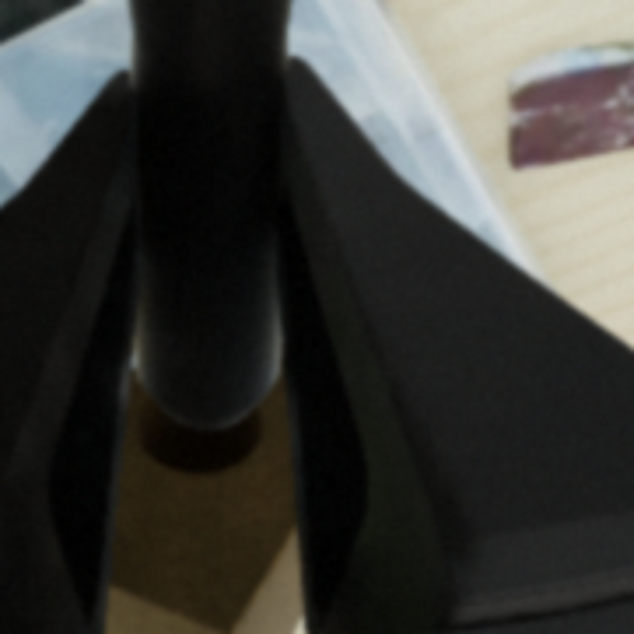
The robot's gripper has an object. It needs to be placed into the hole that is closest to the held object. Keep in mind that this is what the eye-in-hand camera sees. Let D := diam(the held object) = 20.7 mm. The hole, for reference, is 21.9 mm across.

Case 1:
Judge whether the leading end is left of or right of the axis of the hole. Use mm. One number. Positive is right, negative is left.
+1

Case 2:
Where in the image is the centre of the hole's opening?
(199, 425)

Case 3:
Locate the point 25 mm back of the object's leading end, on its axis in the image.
(207, 293)

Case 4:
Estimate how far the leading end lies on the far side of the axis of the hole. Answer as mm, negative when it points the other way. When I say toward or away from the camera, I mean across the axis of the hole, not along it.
-11

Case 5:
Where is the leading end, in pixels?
(207, 393)

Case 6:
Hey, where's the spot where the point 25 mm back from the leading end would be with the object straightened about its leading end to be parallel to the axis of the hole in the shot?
(203, 282)

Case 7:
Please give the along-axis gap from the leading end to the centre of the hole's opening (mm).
23

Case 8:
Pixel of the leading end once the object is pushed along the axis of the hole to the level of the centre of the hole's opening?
(210, 473)

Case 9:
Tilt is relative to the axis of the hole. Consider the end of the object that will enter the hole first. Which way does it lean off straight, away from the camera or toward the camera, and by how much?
Away from the camera, 5°

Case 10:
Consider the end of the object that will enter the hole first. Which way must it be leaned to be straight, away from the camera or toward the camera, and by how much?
Toward the camera, 5°

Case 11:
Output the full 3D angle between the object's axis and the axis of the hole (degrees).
5
